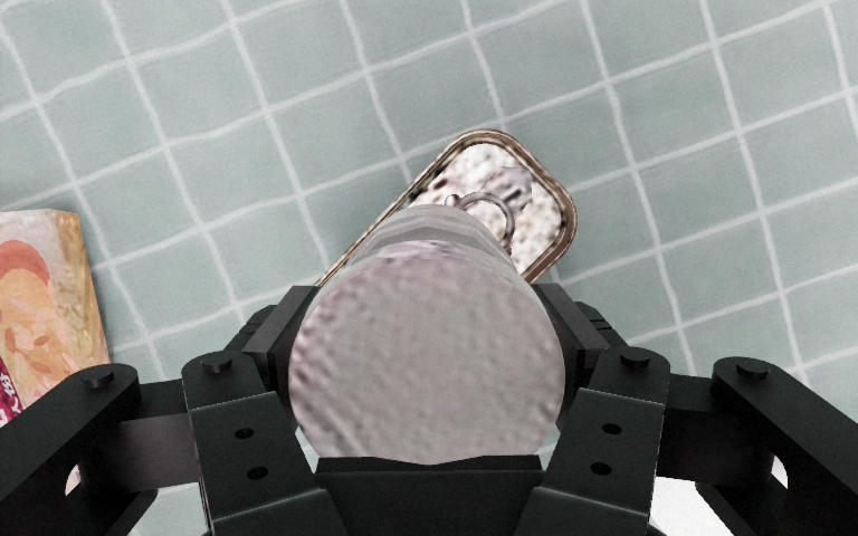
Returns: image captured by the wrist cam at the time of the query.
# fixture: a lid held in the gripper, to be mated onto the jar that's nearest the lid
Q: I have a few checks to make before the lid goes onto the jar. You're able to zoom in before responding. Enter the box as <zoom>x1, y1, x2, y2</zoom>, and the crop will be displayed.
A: <zoom>180, 100, 610, 530</zoom>
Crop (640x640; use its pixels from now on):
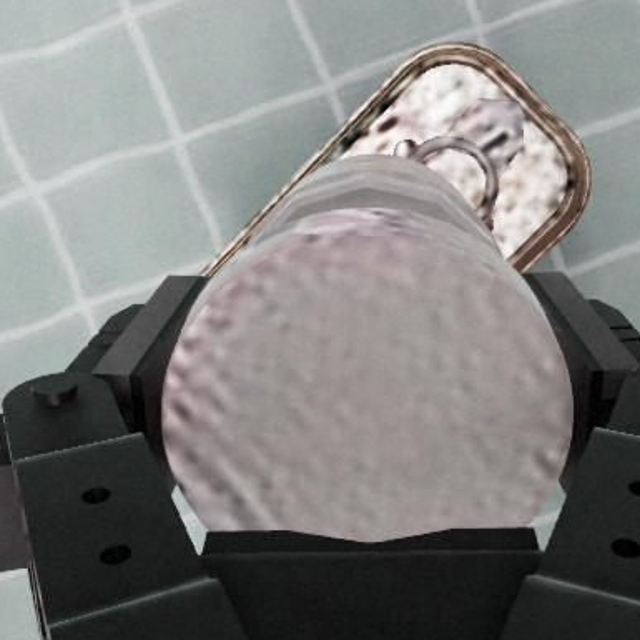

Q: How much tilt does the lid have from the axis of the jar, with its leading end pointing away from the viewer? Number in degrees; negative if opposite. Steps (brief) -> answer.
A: If it were straight, the lid would be seen about 20° from end-on
It's seen about 28° from end-on
Its rear end leans 28 - 20 = 8° away from the viewer, so its leading end points toward the viewer
Final answer: -8

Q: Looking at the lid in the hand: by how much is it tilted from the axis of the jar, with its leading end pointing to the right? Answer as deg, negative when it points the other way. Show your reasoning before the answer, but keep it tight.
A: Leading end at [366, 390]
10 mm back along its center line: [367, 426]
If it were straight, that would be at [365, 416]
The difference has a component of 3.1 px to the right
At about 7.57 px/mm, that's 3.1 / 7.57 = 0.4 mm
Its rear end leans asin(0.4 / 10) = 2° that way, so its leading end points to the left
Final answer: -2

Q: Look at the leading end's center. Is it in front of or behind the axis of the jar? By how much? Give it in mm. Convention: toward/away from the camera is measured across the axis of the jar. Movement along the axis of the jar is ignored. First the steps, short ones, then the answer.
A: Leading end at [366, 390], jar at [371, 321]
Gap along the axis ≈ 27.5 mm
Pushed straight on, it lands at [370, 333]
Its miss has a component of 12.1 px away from the viewer
Scale that way ≈ 5.67 px/mm
Offset = 12.1 / 5.67 = 2.1 mm
Final answer: 2.1 mm behind

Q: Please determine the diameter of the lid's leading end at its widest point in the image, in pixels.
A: 384

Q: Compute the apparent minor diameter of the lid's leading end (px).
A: 341

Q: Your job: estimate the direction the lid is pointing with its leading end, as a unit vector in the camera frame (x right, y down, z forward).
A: [-0.01, -0.34, 0.94]
